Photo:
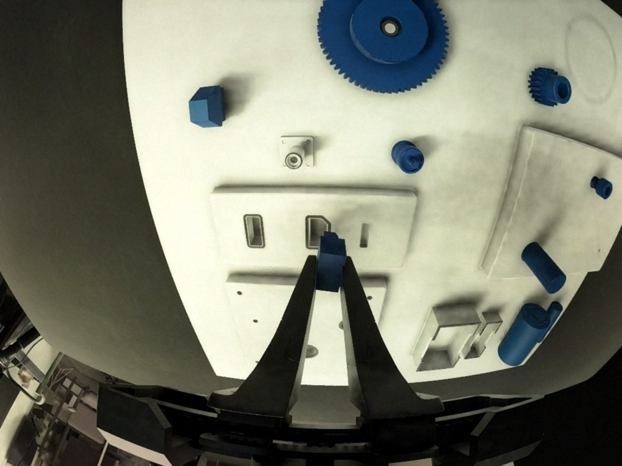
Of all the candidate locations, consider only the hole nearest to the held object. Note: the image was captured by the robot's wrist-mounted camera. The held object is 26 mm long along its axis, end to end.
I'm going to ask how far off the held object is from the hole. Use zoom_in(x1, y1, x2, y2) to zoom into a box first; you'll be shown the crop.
zoom_in(280, 200, 380, 300)
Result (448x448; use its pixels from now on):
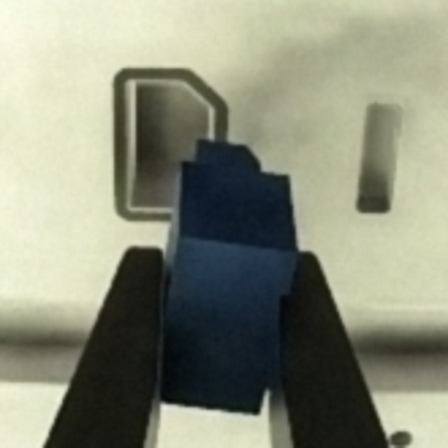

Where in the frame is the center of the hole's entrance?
[170, 148]

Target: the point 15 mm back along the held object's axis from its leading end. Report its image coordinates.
[220, 271]

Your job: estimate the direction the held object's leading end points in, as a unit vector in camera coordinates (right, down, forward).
[0.05, -0.46, 0.89]

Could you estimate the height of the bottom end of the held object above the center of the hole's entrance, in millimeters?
10.2

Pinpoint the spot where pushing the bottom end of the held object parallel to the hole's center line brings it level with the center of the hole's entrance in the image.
[218, 158]

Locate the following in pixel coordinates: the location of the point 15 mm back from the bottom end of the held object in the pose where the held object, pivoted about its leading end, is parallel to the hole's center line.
[219, 280]

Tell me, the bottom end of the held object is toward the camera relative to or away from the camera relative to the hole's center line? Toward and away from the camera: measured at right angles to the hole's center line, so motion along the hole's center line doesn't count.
Away

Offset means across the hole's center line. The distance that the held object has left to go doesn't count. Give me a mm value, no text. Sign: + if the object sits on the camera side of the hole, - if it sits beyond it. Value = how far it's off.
-1.4

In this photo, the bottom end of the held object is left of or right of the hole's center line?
Right

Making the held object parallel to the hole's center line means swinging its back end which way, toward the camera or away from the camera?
Away
